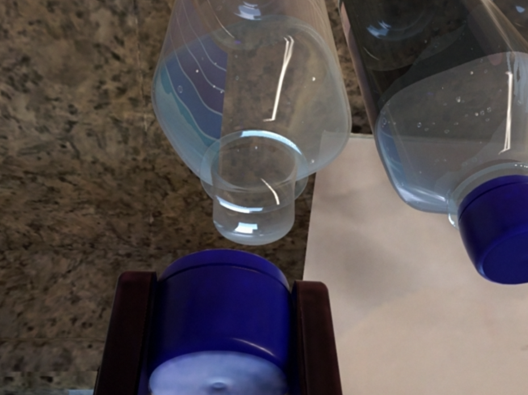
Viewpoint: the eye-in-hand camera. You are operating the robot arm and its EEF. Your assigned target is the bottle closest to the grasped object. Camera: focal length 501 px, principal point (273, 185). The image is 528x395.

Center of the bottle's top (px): (253, 218)
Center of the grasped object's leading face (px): (223, 288)
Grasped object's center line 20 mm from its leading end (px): (219, 376)
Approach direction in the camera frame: [-0.02, -0.68, 0.73]
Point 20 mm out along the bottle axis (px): (253, 277)
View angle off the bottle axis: 47 degrees
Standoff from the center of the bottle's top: 30.8 mm
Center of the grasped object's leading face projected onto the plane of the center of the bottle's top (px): (229, 191)
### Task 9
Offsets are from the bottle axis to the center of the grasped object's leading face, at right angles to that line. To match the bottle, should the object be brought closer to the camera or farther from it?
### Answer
Farther
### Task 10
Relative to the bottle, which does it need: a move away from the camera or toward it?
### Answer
away
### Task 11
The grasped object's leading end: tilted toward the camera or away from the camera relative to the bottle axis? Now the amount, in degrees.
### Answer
0 degrees
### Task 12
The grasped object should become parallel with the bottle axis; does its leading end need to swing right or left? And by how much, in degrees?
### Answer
0 degrees
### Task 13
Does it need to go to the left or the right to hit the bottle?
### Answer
right
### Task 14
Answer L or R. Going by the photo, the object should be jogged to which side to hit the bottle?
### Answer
R
